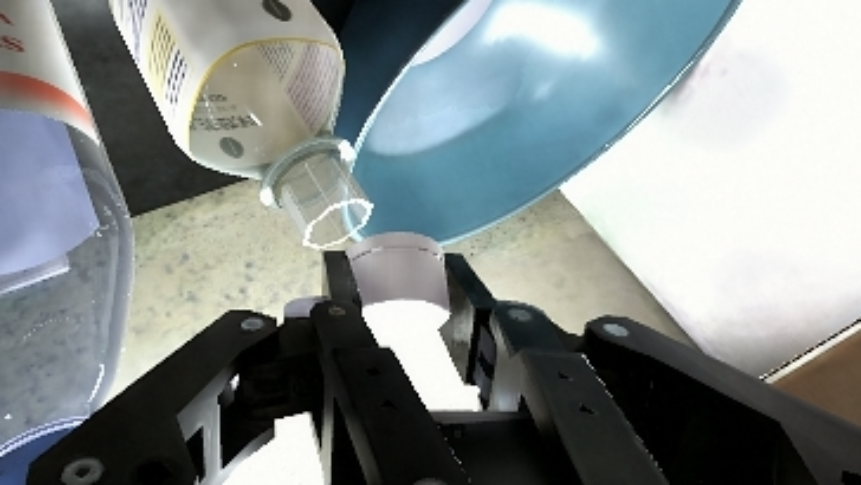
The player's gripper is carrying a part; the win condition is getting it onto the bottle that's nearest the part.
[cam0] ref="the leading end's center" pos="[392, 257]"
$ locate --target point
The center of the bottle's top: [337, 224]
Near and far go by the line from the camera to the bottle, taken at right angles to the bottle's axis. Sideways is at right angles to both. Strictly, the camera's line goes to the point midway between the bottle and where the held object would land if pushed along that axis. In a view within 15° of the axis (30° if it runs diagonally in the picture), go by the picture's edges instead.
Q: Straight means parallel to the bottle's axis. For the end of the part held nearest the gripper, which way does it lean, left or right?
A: left
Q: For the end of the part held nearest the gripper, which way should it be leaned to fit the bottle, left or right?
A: right
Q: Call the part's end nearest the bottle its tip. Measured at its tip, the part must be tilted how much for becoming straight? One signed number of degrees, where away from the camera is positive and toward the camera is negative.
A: -11°
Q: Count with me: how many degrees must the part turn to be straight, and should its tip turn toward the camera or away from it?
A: 11 degrees, toward the camera.
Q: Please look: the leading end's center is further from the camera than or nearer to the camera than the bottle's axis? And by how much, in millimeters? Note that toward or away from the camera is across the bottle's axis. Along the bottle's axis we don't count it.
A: further, 6.6 mm
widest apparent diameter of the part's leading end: 100 px
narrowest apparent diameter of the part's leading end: 48 px
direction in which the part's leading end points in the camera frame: [0.01, -0.84, 0.54]
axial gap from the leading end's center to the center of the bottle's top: 15.5 mm
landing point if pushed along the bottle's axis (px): [366, 218]
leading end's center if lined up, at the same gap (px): [363, 266]
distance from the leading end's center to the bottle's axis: 10.7 mm
